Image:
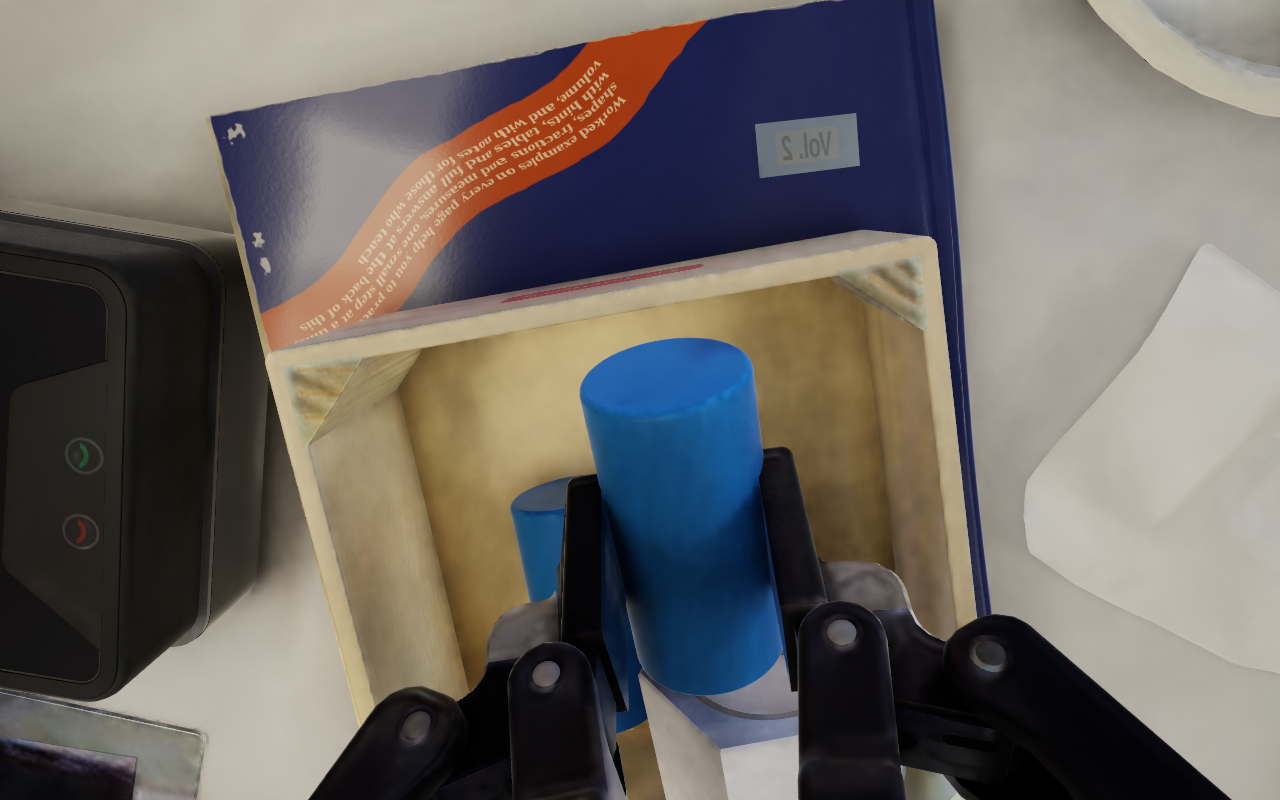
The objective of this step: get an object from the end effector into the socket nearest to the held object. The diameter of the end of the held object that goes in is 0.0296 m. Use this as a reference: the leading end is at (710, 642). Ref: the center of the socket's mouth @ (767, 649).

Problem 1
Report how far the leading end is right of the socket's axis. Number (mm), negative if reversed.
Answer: -11.1
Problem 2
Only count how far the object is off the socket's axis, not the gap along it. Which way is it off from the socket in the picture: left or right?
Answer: Left
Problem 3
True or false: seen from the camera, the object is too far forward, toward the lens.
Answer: True
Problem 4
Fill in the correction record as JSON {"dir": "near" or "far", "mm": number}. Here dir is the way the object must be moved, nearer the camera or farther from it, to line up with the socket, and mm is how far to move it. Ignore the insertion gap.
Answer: {"dir": "far", "mm": 3.9}
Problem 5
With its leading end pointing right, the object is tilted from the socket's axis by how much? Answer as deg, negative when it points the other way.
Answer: 0
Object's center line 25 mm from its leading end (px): (693, 540)
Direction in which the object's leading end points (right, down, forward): [0.17, 0.88, 0.45]
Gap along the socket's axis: 7.5 mm
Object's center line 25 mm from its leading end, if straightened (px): (692, 539)
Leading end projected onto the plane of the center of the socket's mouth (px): (715, 670)
